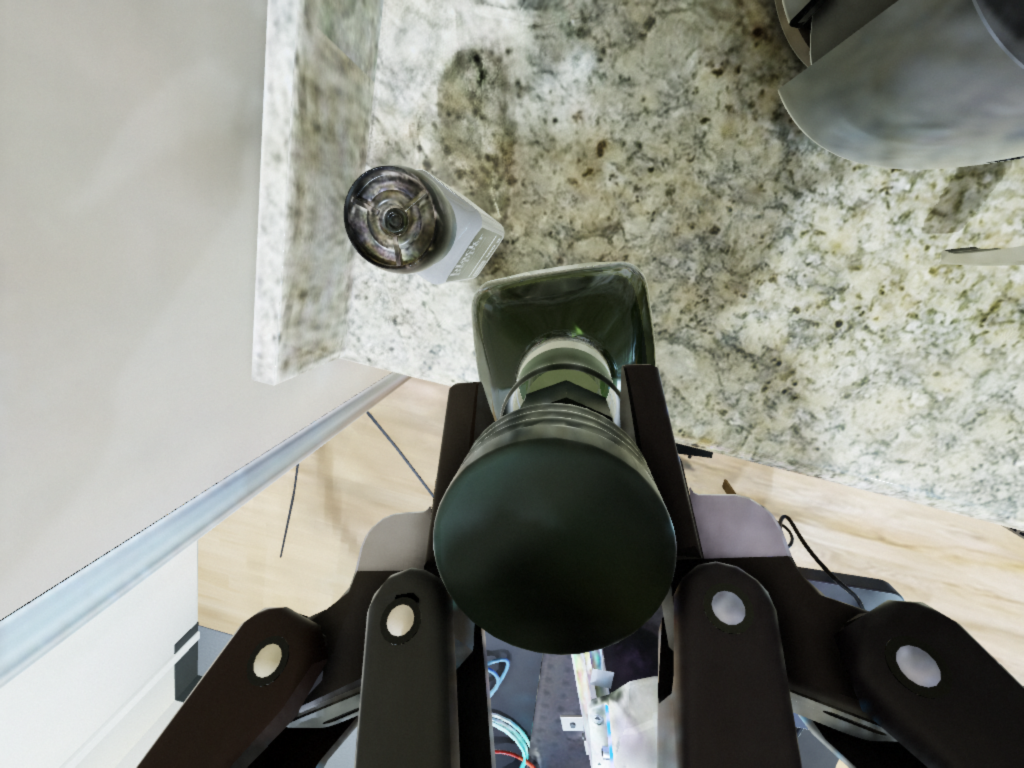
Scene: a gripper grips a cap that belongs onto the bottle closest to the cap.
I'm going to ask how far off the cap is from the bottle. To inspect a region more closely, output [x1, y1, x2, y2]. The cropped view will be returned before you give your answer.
[390, 260, 750, 620]
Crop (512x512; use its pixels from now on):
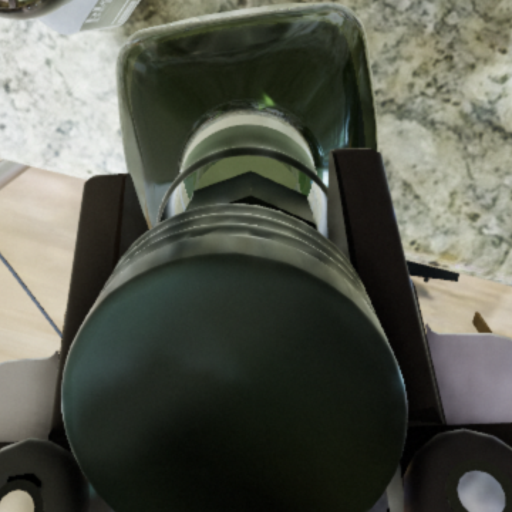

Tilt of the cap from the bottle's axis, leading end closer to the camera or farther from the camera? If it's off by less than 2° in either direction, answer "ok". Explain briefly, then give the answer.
If it were straight, the cap would be seen about 30° from end-on
It's seen about 27° from end-on
Its back end leans 30 - 27 = 3° closer to the camera, so its leading end points farther from the camera
Answer: farther

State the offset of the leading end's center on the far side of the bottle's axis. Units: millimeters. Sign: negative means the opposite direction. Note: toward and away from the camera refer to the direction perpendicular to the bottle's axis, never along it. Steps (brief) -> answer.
Leading end at (233, 330), bottle at (246, 279)
Gap along the axis ≈ 19.7 mm
Pushed straight on, it lands at (236, 261)
Its miss has a component of 16.9 px closer to the camera
Scale that way ≈ 6.23 px/mm
Offset = 16.9 / 6.23 = 2.7 mm
Answer: -2.7

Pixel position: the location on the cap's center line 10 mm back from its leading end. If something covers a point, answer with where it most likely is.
(230, 377)

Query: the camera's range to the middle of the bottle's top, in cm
9.2 cm

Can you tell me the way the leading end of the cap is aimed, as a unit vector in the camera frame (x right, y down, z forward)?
[0.12, -0.23, 0.97]
